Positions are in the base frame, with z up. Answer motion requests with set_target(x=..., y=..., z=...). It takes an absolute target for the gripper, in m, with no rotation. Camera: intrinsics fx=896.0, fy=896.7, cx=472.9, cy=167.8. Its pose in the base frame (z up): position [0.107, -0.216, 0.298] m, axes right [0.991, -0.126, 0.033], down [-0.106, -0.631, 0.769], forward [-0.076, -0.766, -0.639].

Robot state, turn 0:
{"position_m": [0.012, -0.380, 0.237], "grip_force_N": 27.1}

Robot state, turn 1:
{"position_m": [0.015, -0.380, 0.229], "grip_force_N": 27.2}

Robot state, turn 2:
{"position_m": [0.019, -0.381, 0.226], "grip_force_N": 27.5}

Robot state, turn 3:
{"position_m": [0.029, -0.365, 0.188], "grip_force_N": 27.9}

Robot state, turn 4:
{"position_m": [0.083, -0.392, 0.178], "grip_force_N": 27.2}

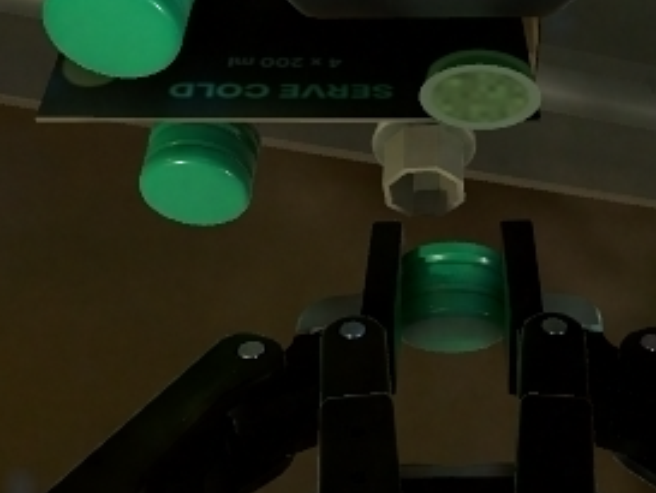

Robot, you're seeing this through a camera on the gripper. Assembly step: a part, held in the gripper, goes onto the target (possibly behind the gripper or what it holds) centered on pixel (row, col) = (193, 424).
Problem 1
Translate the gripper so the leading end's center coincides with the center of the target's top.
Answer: set_target(x=0.077, y=-0.387, z=0.159)
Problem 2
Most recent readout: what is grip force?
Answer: 27.2 N
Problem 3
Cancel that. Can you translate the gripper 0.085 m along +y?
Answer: set_target(x=0.083, y=-0.307, z=0.178)
